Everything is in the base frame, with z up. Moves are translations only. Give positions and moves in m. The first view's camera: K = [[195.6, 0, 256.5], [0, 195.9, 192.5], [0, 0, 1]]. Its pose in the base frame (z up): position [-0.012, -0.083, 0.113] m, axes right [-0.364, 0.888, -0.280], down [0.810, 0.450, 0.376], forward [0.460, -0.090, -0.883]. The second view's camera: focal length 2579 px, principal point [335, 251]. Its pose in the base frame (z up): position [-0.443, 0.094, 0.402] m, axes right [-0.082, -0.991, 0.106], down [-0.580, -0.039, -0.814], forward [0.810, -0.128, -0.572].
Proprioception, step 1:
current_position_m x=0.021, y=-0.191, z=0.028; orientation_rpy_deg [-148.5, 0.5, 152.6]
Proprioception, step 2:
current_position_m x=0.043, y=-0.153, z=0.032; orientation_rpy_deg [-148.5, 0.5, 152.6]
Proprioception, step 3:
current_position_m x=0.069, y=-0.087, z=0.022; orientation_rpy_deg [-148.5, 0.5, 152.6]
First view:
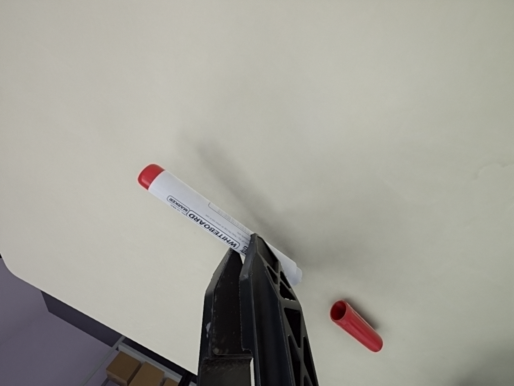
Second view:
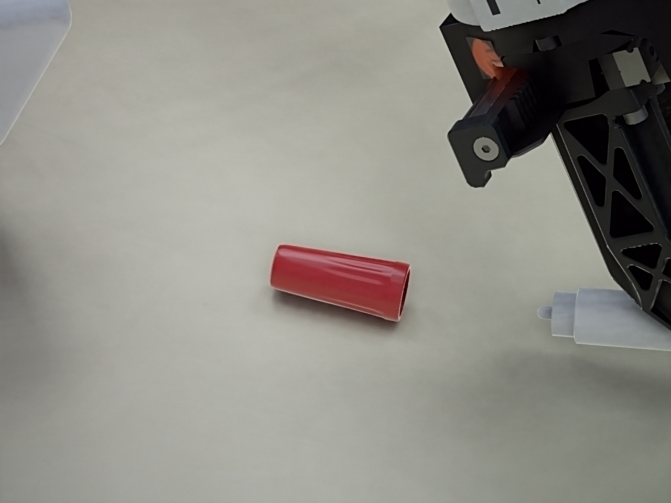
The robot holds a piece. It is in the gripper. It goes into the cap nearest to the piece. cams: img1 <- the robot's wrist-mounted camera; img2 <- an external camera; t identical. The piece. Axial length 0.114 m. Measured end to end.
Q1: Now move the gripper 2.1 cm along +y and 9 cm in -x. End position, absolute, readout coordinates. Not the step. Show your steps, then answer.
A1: Now at x=0.069, y=-0.087, z=0.022
Move by x=-0.090, y=0.021, z=0.000
x: 0.069 - 0.090 = -0.021
y: -0.087 + 0.021 = -0.066
z: 0.022 + 0.000 = 0.022
So: x=-0.021, y=-0.066, z=0.022
